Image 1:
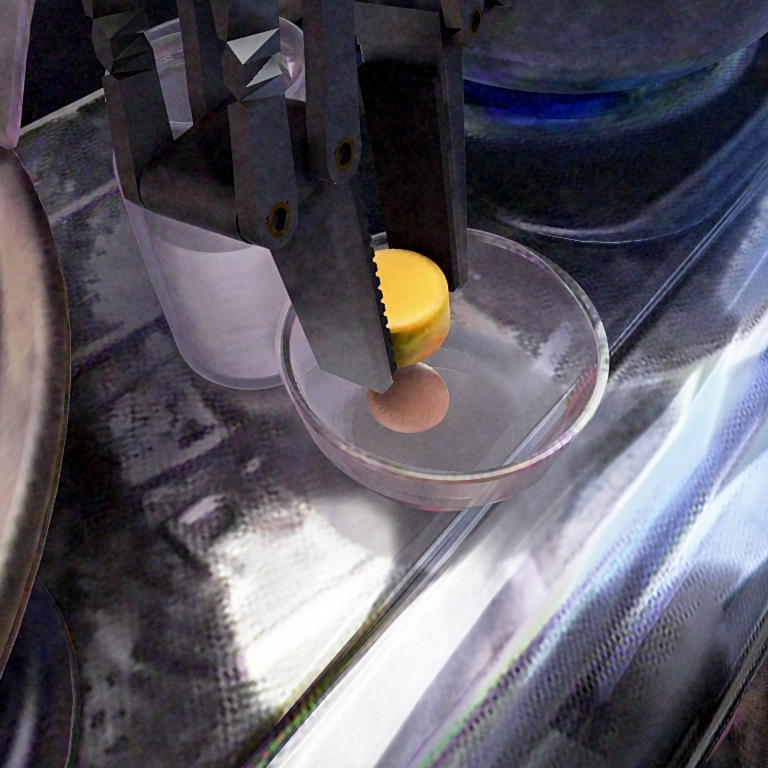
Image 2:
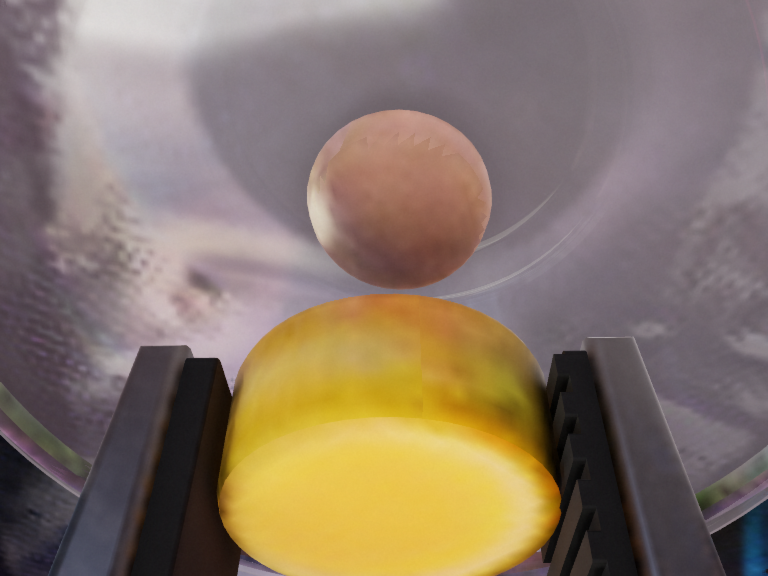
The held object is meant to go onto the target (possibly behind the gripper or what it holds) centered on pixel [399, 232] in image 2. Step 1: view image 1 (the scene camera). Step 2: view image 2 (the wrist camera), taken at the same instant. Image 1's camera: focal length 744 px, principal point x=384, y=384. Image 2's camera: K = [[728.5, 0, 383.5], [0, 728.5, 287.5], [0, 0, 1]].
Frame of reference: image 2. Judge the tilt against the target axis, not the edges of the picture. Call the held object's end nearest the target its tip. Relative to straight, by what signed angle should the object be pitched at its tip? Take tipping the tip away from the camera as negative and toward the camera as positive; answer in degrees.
-5°
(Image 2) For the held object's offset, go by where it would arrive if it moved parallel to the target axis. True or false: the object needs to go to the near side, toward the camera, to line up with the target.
True
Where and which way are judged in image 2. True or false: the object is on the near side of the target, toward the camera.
False
